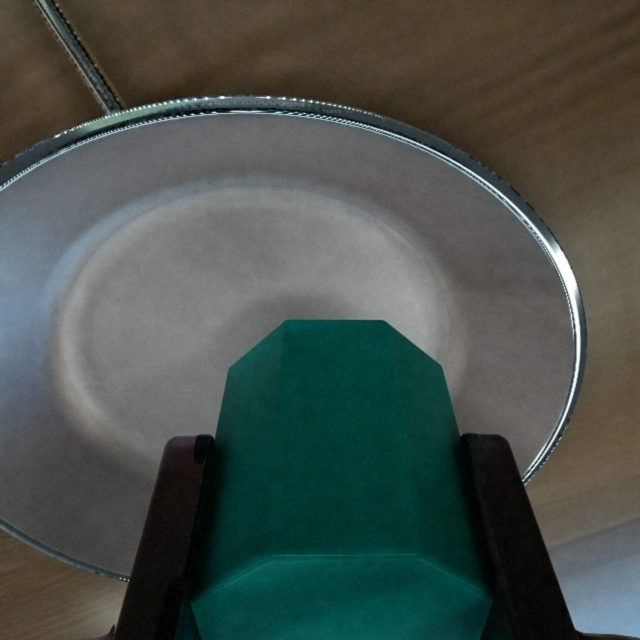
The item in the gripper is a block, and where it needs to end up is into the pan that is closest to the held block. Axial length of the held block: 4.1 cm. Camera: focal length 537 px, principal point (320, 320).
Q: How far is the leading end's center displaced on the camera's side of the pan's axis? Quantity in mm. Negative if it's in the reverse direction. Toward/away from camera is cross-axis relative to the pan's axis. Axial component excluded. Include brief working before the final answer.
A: Leading end at (334, 394), pan at (264, 433)
Gap along the axis ≈ 6.6 mm
Pushed straight in, it lands at (331, 371)
Its miss has a component of 57.0 px nearer to the camera
Scale that way ≈ 3.48 px/mm
Offset = 57.0 / 3.48 = 16.4 mm
So: 16.4
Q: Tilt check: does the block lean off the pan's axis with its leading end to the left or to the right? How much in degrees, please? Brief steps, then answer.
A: Leading end at (334, 394)
30 mm back along its center line: (339, 548)
If it were straight, that would be at (357, 544)
The difference has a component of 18.2 px to the left
At about 7.05 px/mm, that's 18.2 / 7.05 = 2.6 mm
Its tail end leans asin(2.6 / 30) = 5° that way, so its leading end points to the right
So: Right, 5°
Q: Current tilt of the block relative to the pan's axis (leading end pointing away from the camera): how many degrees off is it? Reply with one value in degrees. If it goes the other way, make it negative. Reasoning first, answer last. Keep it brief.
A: If it were straight, the block would be seen about 45° from end-on
It's seen about 46° from end-on
Its tail end leans 46 - 45 = 1° further from the camera, so its leading end points nearer to the camera
So: -1
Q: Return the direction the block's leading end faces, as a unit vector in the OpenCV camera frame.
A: [0.00, -0.62, 0.79]
